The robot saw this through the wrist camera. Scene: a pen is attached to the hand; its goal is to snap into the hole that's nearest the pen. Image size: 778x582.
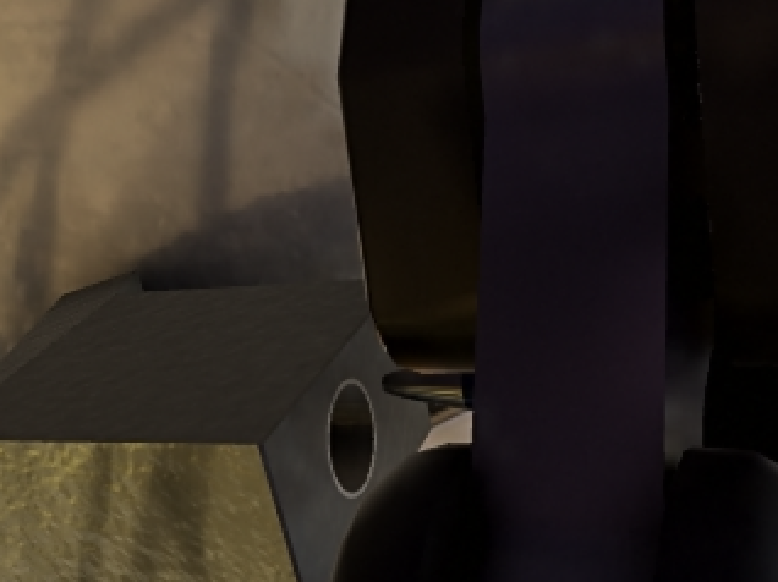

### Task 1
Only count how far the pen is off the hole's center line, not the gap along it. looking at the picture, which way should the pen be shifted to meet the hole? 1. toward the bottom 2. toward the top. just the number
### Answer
1
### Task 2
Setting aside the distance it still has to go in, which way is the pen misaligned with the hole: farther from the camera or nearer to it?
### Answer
Farther
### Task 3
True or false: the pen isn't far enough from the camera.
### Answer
False
